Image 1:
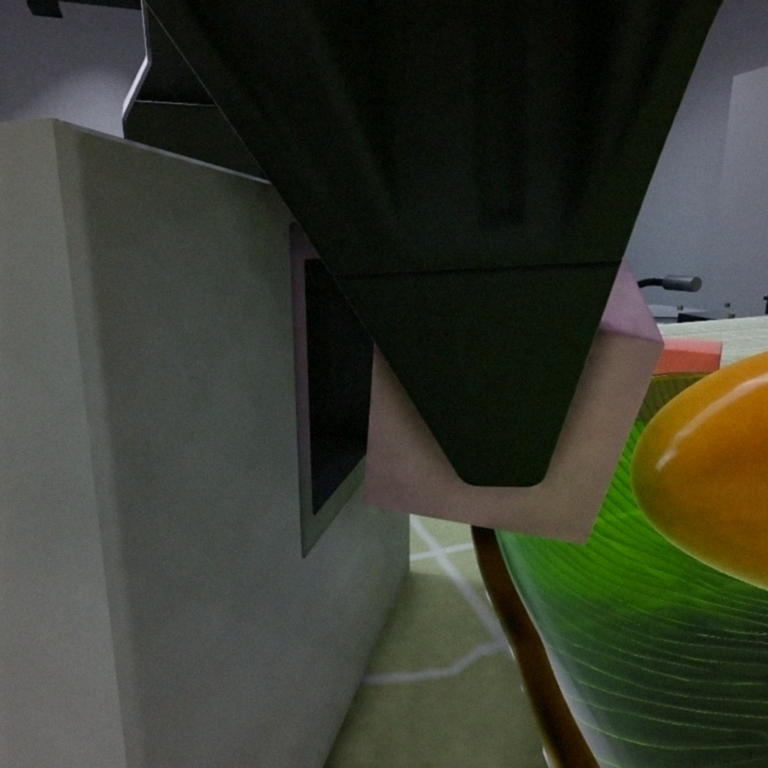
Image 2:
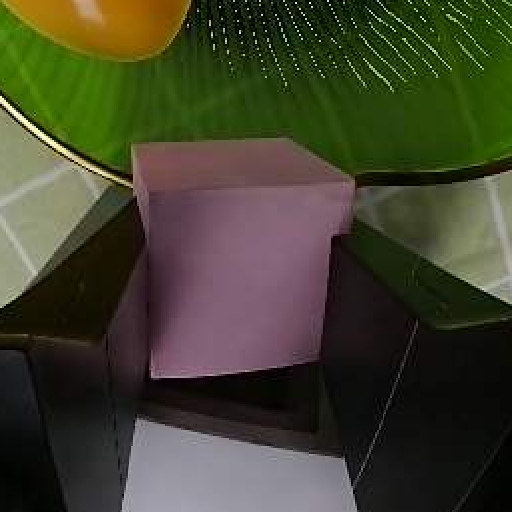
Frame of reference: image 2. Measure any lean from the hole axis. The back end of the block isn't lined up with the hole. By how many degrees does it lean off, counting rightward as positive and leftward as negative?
-7°
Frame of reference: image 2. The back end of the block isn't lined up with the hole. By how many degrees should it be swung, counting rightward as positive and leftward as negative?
+7°
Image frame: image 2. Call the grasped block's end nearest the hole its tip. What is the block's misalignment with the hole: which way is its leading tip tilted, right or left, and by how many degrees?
Right, 7 degrees
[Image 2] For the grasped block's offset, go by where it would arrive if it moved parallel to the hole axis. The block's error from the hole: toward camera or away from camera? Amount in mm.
Toward camera, 3.0 mm.
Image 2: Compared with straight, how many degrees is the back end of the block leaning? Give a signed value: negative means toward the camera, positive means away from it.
+8°
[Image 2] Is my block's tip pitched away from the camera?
No.
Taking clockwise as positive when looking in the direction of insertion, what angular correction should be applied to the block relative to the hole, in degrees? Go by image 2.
20°
